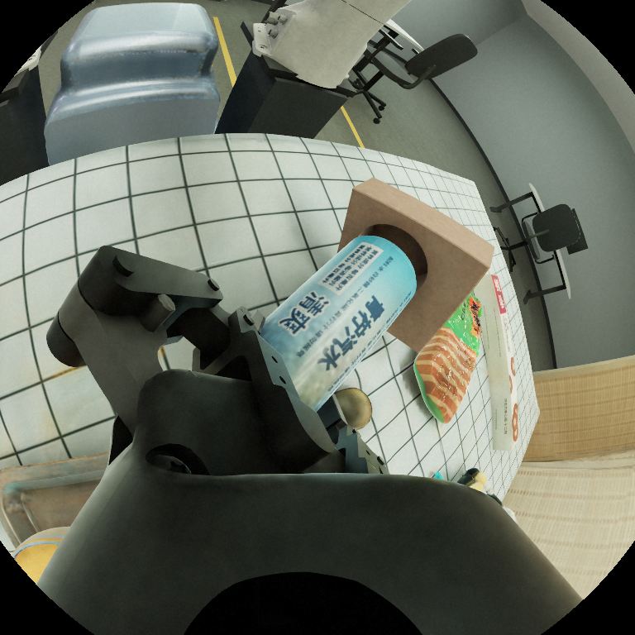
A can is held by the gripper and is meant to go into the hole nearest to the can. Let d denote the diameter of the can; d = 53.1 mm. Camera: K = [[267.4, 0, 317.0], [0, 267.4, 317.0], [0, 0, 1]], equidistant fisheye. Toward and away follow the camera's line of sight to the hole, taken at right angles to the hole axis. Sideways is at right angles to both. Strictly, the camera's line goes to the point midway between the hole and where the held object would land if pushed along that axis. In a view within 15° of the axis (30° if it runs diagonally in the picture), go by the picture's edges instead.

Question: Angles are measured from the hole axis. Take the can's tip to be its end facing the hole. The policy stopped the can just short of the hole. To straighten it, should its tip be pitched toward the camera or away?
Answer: Its tip should be pitched away from the camera.
